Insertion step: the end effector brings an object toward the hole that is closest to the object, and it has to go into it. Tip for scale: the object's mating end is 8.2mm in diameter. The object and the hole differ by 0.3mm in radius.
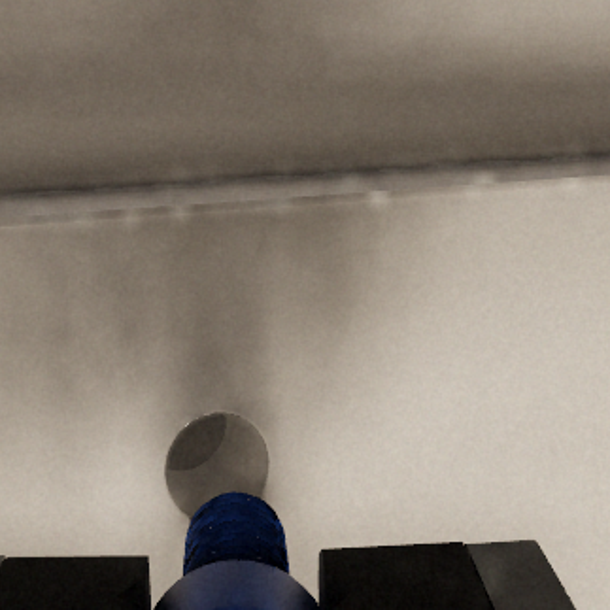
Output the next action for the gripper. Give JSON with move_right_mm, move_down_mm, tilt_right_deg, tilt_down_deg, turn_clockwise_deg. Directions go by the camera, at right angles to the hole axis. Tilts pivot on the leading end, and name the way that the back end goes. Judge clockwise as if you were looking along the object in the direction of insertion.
{"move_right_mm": -0.6, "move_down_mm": -4.9, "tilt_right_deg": 15, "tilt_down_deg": 0, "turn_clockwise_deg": 0}

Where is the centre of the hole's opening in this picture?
[217, 467]

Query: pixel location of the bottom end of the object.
[235, 540]

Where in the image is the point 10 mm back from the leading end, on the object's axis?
[236, 590]

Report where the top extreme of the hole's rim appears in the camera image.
[217, 413]

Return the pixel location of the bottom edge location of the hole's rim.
[217, 521]

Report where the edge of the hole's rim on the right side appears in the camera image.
[268, 463]

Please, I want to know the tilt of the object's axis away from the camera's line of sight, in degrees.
20 deg

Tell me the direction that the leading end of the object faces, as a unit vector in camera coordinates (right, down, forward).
[0.02, 0.06, 1.00]

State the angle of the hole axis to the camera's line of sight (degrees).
22 deg

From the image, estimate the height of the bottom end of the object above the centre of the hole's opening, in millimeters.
3.3 mm

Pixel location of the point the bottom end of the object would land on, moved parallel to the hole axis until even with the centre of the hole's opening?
[225, 526]

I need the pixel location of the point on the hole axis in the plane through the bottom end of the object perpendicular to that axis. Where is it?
[228, 480]
